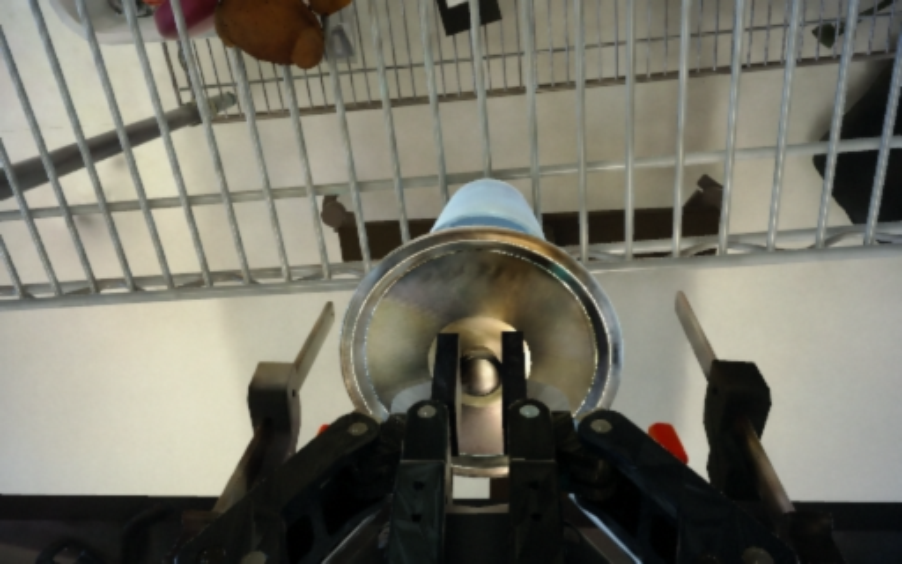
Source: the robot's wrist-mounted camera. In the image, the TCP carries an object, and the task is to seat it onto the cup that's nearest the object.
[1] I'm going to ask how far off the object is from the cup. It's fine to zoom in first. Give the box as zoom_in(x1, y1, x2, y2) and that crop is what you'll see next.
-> zoom_in(330, 104, 790, 564)
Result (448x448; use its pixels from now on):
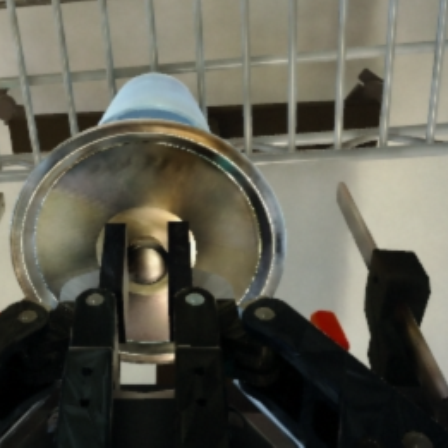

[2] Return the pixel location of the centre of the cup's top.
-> (150,171)

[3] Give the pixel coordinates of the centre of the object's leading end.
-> (146,246)

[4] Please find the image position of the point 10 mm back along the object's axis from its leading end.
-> (145,260)

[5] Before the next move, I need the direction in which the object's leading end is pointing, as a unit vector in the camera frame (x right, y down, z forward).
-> [0.06, -0.35, 0.93]

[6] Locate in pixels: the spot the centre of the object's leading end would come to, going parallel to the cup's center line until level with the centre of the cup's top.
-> (146,236)

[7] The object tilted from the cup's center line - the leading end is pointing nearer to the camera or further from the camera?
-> Further

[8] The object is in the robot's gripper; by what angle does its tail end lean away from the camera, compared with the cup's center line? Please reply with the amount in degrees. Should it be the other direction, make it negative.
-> -4

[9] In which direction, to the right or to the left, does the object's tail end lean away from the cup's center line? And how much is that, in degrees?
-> Right, 1°

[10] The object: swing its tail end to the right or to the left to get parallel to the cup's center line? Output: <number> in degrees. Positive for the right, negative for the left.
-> -1

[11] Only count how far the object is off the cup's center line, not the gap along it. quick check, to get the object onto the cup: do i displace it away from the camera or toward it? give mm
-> toward the camera, 27 mm
